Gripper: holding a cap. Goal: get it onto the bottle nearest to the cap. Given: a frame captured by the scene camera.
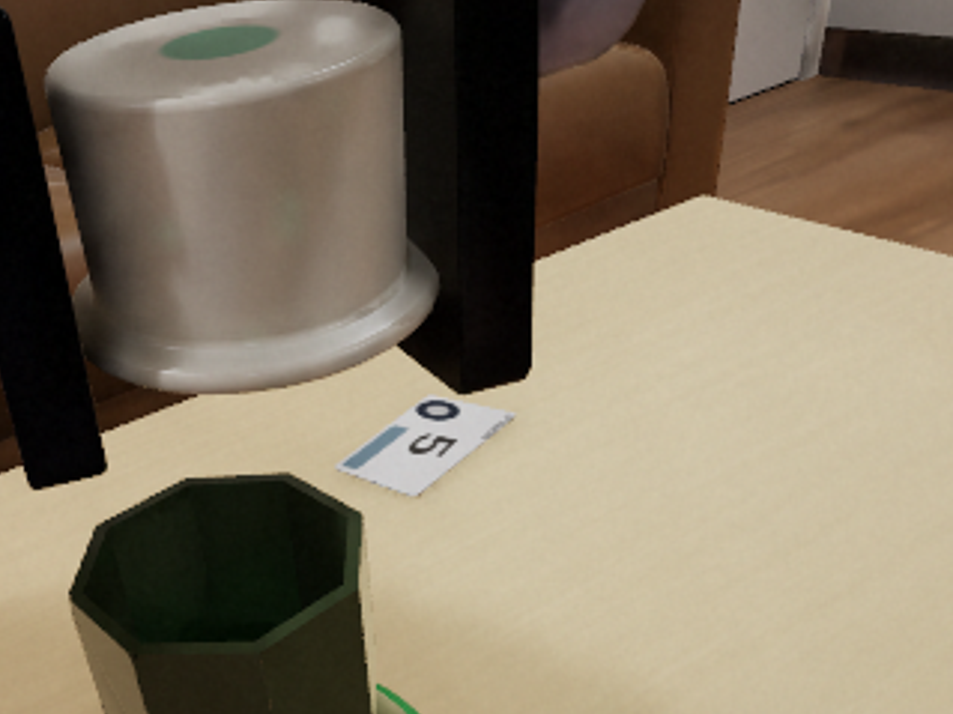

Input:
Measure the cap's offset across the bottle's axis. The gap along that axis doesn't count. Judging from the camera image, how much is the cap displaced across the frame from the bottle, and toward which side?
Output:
7.5 mm toward the right
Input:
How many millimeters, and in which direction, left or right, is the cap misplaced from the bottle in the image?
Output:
7.5 mm, right
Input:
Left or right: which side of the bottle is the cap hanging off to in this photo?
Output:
right
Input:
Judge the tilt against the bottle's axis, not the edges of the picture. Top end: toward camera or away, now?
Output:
toward
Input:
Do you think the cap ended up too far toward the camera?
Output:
No
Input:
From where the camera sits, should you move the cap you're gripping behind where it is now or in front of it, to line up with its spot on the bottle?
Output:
In front
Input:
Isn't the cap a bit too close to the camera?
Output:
No
